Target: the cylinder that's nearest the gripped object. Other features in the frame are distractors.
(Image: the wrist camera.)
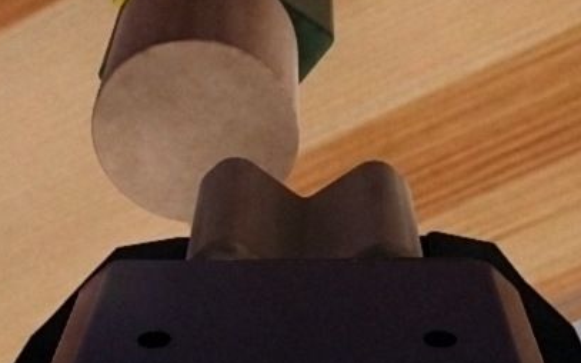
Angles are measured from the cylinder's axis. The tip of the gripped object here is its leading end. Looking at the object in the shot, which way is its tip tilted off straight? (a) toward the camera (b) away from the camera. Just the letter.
b
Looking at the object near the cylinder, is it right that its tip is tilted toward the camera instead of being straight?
No
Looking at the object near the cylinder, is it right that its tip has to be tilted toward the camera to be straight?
Yes
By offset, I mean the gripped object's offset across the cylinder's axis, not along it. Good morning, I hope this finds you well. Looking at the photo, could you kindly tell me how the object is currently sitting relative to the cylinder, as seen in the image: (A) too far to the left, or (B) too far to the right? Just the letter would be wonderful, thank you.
B
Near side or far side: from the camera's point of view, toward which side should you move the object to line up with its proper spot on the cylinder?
Near side
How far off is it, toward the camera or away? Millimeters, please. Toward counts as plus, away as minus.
-4 mm
